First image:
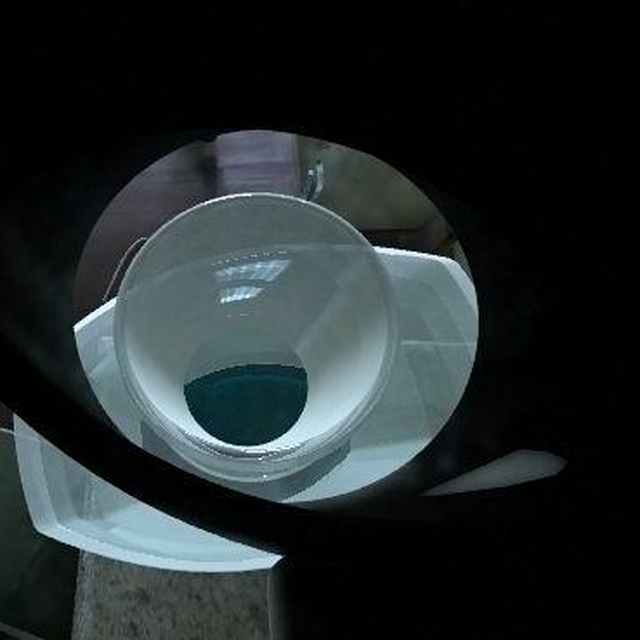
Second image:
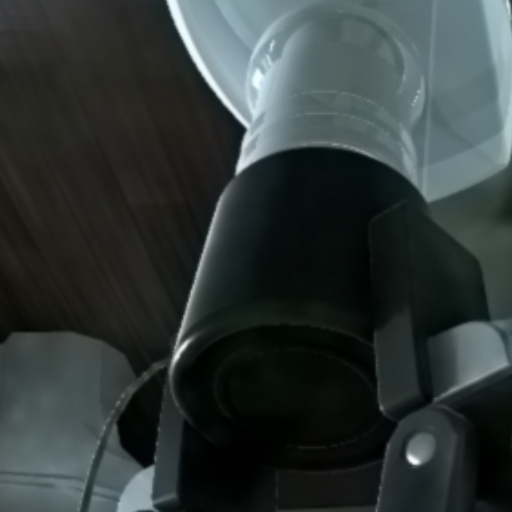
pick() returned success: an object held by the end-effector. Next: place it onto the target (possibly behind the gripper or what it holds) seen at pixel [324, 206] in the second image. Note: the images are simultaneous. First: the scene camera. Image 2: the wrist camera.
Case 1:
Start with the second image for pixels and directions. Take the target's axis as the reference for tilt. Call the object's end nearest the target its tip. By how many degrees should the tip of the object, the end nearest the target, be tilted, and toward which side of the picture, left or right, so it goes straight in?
2° to the left

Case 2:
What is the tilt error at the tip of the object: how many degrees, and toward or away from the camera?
4° away from the camera

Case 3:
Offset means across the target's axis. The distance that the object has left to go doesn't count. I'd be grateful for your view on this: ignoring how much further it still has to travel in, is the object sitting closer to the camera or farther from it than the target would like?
closer
